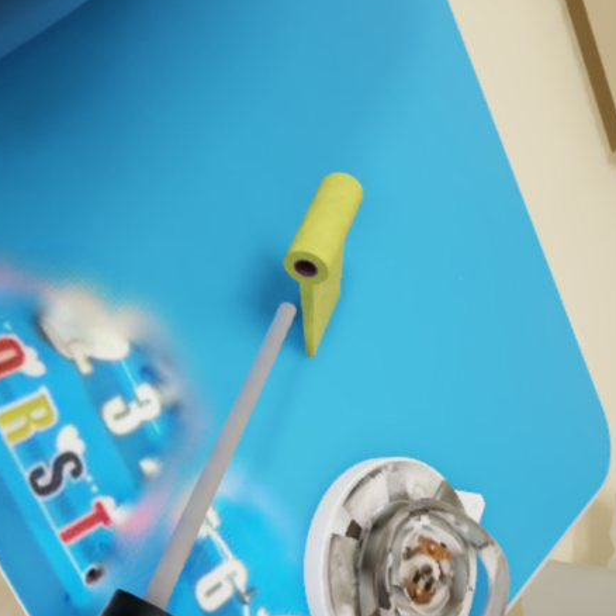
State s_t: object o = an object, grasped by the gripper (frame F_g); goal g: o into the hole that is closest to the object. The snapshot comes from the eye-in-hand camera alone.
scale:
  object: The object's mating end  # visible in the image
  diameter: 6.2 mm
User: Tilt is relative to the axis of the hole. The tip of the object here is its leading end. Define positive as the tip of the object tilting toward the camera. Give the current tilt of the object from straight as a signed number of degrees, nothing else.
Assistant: -9

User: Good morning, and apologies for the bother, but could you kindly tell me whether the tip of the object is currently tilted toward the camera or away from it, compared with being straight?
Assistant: Away

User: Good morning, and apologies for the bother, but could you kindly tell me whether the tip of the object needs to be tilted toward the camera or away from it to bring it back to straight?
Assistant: Toward

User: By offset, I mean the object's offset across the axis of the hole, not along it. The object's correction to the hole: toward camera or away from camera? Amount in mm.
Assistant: Away from camera, 6 mm.

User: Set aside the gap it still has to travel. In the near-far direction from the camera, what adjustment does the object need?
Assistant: Move it farther from the camera.

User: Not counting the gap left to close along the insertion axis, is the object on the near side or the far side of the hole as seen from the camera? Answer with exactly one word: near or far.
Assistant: near
